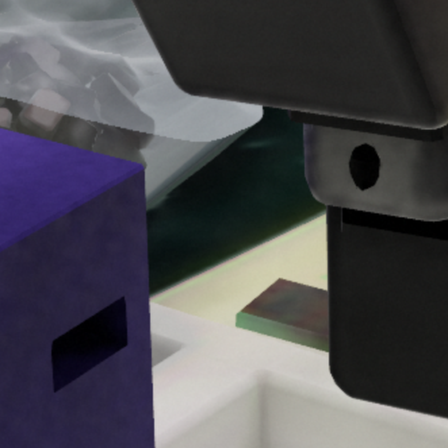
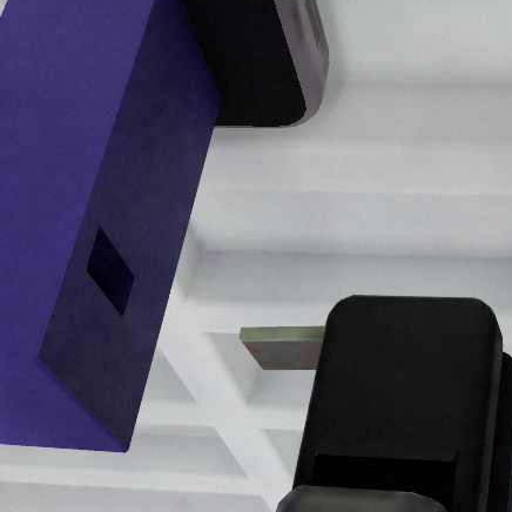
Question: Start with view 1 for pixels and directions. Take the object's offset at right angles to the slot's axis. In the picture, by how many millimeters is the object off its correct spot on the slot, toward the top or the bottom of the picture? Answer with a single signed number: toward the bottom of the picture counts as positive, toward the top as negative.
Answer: -10.7 mm
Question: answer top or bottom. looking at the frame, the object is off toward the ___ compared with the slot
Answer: top
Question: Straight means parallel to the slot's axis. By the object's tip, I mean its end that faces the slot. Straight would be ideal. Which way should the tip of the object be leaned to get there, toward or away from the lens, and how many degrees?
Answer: Away from the lens, 5°
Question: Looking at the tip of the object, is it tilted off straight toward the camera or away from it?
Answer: Toward
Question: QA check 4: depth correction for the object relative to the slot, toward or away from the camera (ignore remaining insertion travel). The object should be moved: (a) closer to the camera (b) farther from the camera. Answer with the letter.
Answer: b
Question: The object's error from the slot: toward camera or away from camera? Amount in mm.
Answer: Toward camera, 4.9 mm.
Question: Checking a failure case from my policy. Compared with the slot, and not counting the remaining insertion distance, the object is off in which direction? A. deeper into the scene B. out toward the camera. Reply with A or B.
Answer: B
